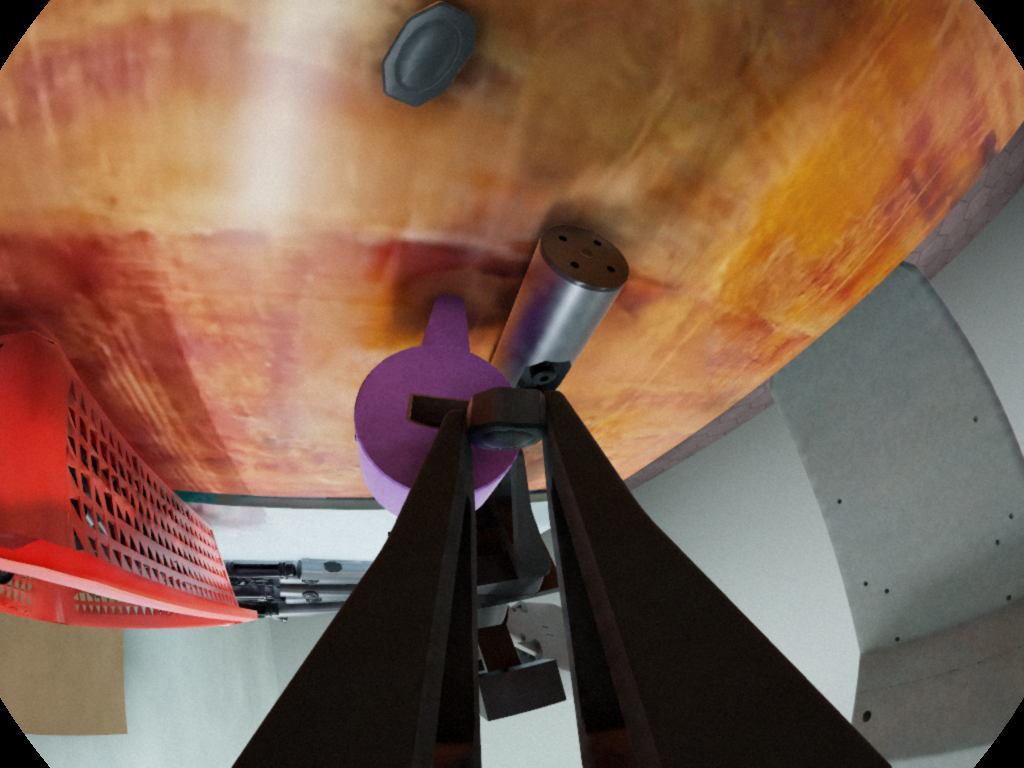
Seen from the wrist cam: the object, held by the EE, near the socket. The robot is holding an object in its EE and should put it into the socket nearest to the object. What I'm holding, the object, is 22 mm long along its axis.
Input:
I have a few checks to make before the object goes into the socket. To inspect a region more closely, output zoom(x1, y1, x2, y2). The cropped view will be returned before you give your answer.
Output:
zoom(340, 330, 580, 570)
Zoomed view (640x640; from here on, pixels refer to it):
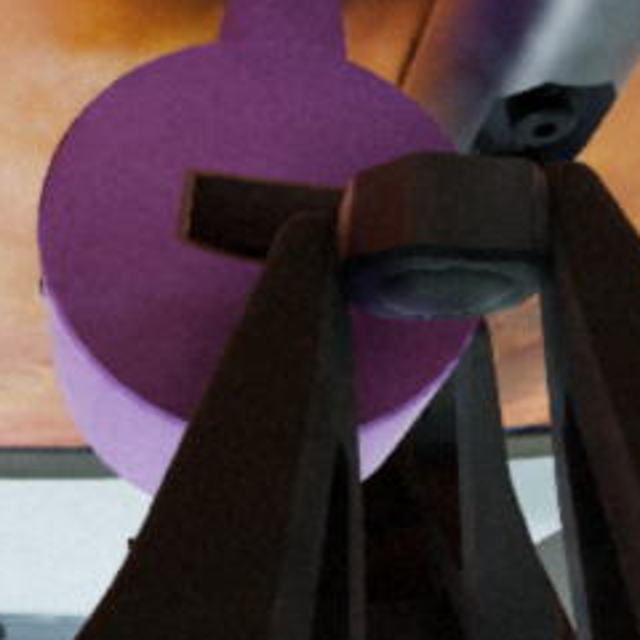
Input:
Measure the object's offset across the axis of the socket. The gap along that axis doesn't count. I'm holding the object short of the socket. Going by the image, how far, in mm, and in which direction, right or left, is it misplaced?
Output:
13.7 mm, right
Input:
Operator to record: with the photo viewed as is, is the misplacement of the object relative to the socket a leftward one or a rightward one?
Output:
Rightward
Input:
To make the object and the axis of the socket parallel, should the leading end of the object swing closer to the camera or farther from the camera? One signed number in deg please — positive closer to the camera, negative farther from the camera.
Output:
15
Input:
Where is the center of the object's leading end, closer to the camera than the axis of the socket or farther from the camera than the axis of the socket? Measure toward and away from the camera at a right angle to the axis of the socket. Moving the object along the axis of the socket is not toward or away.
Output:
Closer
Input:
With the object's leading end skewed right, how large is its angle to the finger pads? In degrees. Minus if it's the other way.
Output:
-12
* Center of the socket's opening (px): (270, 220)
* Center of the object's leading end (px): (417, 280)
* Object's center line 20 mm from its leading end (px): (469, 213)
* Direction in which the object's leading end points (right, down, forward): [-0.20, 0.33, 0.92]
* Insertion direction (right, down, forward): [-0.27, 0.54, 0.80]
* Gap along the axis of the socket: 14.1 mm
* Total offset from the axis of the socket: 16.0 mm
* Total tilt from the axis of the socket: 15 degrees
